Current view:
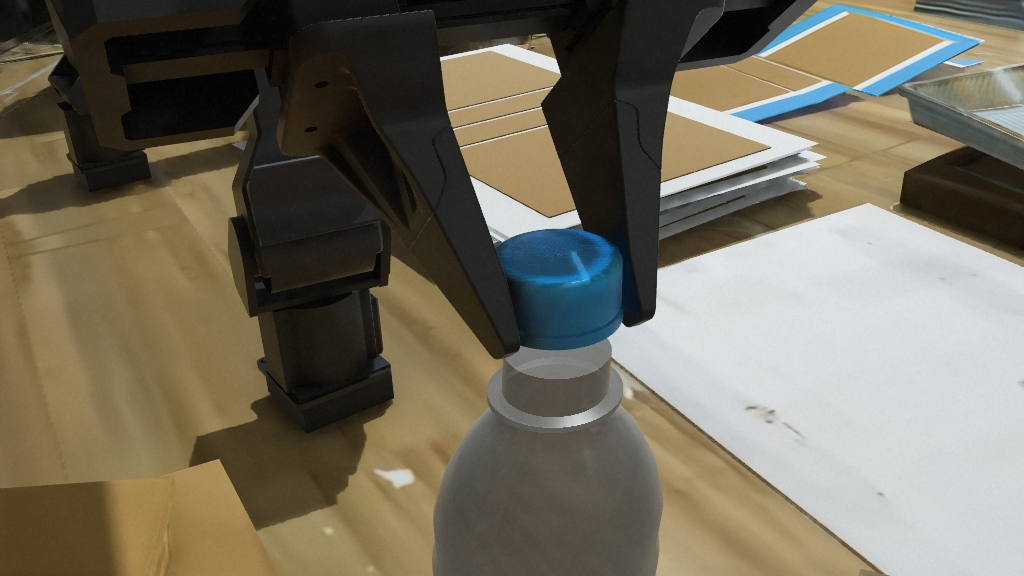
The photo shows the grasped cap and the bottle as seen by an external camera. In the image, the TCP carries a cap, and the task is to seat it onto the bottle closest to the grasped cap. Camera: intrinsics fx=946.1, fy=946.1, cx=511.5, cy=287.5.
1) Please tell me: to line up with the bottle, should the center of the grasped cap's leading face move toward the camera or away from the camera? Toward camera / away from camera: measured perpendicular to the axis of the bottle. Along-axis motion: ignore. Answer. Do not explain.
toward
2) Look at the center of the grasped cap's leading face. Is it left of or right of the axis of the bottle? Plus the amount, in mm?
left, 0.4 mm
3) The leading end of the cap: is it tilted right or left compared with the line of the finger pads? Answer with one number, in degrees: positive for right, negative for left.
1
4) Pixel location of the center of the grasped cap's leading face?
(555, 314)
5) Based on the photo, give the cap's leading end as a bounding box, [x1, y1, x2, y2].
[488, 283, 622, 350]
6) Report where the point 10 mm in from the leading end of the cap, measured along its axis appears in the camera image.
(554, 277)
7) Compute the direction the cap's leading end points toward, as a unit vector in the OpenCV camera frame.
[0.04, 0.88, 0.47]
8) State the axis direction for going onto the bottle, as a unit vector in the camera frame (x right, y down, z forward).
[0.03, 0.88, 0.47]
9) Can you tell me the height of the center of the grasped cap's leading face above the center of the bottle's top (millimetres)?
8.0 mm
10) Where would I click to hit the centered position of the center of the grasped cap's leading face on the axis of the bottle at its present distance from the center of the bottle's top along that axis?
(557, 320)
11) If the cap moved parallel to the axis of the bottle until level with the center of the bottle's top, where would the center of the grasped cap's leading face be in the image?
(555, 343)
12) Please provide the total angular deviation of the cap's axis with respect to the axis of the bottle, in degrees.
0 deg
